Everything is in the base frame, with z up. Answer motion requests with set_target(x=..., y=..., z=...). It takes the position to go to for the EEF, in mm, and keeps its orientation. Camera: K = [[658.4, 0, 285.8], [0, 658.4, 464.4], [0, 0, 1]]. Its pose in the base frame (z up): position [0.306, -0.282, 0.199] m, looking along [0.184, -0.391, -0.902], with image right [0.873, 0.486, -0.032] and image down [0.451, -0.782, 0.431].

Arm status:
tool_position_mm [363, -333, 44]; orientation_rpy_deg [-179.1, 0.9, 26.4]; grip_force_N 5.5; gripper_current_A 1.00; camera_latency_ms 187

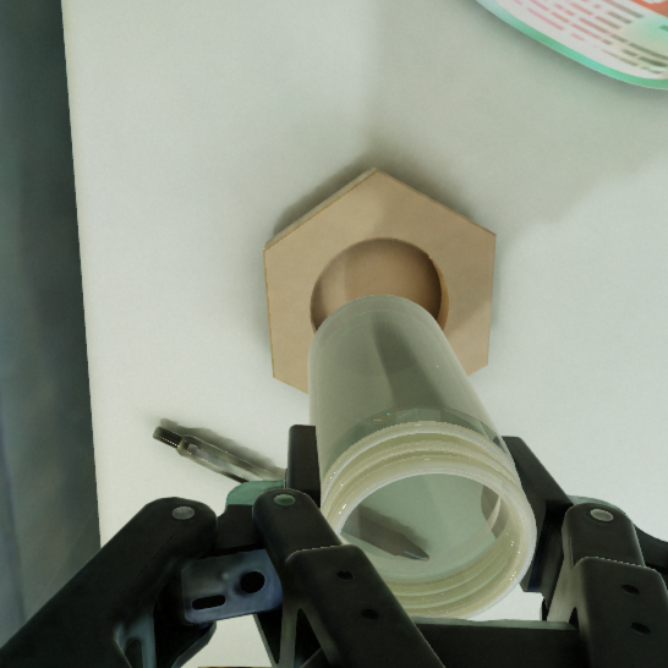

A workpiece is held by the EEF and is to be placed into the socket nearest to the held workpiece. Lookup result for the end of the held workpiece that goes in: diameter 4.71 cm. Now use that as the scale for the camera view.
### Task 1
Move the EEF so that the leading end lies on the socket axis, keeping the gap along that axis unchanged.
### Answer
set_target(x=360, y=-322, z=44)
